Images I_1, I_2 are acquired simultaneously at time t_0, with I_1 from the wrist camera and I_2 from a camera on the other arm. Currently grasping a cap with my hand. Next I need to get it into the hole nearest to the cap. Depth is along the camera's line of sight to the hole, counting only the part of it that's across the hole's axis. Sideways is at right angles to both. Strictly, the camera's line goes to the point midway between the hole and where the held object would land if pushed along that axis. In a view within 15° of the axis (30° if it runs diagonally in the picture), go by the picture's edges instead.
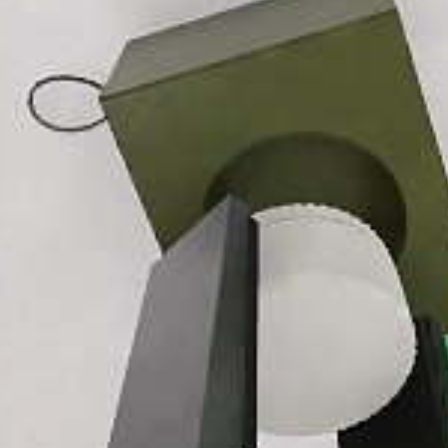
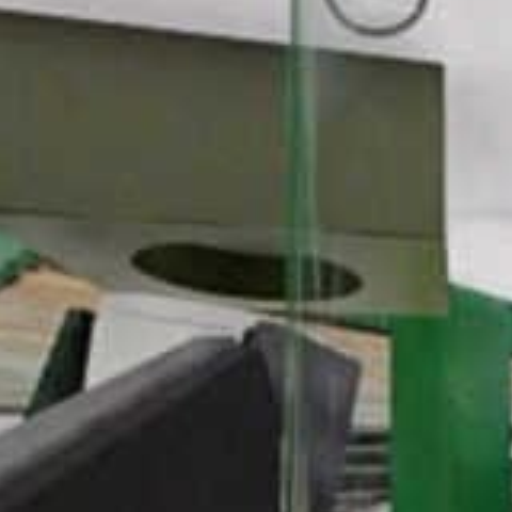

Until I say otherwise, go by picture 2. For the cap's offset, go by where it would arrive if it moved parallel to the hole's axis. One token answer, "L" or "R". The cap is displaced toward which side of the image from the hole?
L
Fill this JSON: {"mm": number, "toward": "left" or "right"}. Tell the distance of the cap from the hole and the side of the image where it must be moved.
{"mm": 6.1, "toward": "right"}
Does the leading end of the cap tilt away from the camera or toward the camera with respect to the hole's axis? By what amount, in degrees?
5 degrees toward
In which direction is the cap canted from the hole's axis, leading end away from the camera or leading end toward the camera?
Toward
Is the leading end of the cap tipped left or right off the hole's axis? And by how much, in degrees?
7 degrees right
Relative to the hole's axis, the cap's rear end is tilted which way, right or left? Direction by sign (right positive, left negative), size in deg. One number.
-7
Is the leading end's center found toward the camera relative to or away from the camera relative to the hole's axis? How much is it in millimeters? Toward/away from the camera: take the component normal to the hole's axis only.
2.3 mm toward
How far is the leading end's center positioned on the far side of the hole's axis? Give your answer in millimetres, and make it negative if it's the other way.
-2.3
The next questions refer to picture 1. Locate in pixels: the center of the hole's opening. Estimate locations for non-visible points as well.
(303, 225)
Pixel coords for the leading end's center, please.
(294, 283)
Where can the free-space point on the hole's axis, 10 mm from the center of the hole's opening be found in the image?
(305, 255)
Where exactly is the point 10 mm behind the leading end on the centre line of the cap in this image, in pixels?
(301, 324)
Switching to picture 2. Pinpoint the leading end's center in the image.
(219, 319)
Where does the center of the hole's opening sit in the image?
(254, 276)
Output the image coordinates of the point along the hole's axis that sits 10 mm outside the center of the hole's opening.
(253, 323)
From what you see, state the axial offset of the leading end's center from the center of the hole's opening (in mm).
10.3
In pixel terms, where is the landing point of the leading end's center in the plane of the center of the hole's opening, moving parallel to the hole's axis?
(220, 269)
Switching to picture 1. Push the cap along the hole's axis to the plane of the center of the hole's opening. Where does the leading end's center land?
(293, 252)
